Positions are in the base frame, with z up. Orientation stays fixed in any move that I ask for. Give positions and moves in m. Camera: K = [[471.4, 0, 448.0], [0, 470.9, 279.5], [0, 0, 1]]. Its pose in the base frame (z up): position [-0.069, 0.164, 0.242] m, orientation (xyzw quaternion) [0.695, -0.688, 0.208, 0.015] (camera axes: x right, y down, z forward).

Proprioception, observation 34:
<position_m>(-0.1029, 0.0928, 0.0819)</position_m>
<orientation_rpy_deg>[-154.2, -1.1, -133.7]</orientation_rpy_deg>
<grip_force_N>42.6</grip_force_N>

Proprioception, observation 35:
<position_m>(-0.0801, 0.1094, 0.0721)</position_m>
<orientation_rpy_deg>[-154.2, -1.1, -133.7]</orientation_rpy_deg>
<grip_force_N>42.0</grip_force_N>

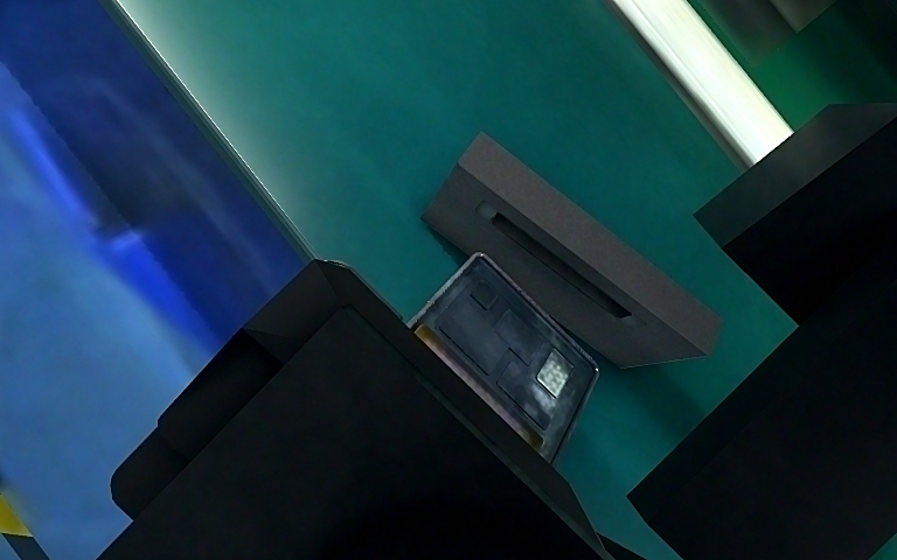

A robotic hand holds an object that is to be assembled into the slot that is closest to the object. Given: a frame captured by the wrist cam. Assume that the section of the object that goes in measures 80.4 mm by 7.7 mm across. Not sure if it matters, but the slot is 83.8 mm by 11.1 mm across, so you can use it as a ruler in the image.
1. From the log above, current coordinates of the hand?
(-0.0801, 0.1094, 0.0721)

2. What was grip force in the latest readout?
42.0 N

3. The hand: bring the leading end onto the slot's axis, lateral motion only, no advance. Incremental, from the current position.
(0.0002, 0.0003, 0.0002)

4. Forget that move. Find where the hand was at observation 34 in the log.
(-0.1029, 0.0928, 0.0819)
